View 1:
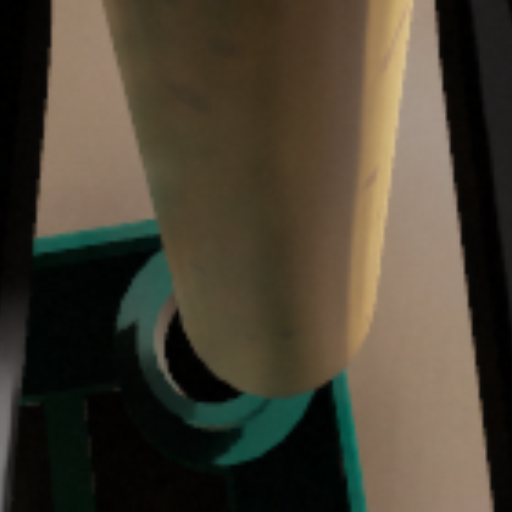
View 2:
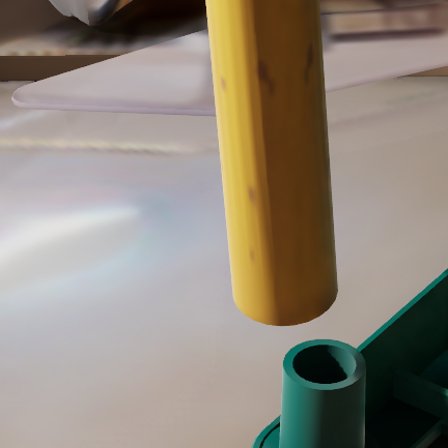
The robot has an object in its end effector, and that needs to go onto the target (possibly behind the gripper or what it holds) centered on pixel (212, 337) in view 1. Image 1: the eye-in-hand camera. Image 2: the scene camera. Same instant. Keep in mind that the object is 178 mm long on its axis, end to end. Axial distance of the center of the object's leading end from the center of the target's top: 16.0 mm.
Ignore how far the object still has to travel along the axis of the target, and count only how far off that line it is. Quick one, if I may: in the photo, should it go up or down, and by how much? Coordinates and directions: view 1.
Down, 4.0 mm
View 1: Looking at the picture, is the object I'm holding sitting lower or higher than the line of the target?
higher
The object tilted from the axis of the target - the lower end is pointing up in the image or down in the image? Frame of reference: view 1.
Down
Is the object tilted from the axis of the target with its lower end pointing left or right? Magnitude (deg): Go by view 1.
0 degrees
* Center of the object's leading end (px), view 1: [275, 285]
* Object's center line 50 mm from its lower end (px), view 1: [268, 168]
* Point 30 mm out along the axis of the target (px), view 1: [203, 325]
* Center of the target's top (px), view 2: [324, 364]
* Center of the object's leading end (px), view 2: [285, 290]
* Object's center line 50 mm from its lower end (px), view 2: [268, 79]
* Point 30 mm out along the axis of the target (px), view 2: [328, 235]
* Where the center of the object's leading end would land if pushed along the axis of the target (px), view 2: [284, 358]
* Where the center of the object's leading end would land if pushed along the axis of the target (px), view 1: [276, 294]
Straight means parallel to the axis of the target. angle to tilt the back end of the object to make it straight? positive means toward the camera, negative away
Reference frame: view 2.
-5°
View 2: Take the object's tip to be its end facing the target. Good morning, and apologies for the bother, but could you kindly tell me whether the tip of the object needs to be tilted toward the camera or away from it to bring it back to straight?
Toward
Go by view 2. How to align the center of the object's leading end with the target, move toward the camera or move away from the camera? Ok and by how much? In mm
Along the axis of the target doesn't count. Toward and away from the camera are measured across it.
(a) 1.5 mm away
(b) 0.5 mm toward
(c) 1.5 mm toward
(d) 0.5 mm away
c
